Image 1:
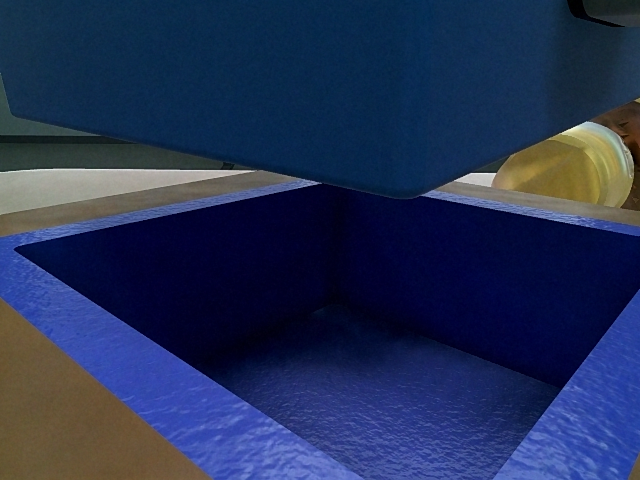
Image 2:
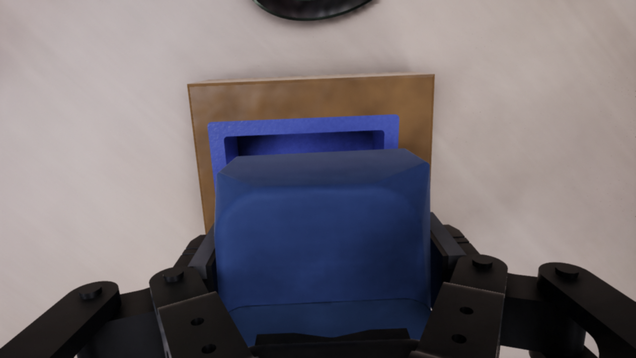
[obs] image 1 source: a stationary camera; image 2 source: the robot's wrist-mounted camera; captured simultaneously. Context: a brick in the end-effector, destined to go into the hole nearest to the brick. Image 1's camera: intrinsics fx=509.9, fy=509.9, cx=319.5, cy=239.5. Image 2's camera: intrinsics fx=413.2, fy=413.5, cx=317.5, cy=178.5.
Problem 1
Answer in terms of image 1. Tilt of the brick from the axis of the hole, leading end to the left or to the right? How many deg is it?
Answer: right, 2°
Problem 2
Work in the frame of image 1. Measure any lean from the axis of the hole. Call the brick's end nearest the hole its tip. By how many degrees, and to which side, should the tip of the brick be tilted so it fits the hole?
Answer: 2° to the left
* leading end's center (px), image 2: [324, 235]
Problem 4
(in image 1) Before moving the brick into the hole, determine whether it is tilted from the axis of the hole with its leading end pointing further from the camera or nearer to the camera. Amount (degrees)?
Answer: further, 4°
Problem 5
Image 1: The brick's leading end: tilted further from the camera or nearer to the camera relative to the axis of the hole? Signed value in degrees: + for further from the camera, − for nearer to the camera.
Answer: 4
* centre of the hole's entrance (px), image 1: [356, 245]
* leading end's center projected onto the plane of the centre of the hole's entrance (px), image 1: [339, 230]
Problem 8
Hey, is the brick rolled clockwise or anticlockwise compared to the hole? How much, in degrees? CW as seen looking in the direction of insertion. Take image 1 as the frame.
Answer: 0°
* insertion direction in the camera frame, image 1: [-0.01, 0.95, 0.32]
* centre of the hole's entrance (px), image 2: [307, 210]
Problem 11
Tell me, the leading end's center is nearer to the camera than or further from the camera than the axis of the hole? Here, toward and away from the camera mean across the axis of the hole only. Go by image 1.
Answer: further
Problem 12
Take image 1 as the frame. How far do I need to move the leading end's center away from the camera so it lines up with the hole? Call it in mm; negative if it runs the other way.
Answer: -6.9
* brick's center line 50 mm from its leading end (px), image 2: [329, 297]
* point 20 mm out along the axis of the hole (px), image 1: [362, 98]
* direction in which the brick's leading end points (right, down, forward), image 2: [-0.01, -0.21, 0.98]
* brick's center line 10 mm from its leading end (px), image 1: [341, 30]
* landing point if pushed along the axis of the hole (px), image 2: [322, 218]
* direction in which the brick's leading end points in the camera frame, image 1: [0.03, 0.93, 0.37]
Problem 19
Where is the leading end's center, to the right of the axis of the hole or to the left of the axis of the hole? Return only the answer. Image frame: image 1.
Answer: left
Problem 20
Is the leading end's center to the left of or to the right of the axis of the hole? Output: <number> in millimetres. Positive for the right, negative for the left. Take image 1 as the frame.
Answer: -2.6
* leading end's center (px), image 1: [342, 105]
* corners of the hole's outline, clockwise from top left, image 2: [223, 136], [383, 129], [382, 276], [238, 283]
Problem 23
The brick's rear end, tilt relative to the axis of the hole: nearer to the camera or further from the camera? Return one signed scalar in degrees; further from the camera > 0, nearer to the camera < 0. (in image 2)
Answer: -4
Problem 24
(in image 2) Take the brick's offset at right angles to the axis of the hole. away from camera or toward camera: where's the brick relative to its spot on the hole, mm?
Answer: away from camera, 3.9 mm
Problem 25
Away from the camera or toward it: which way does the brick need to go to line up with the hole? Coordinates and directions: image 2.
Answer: toward
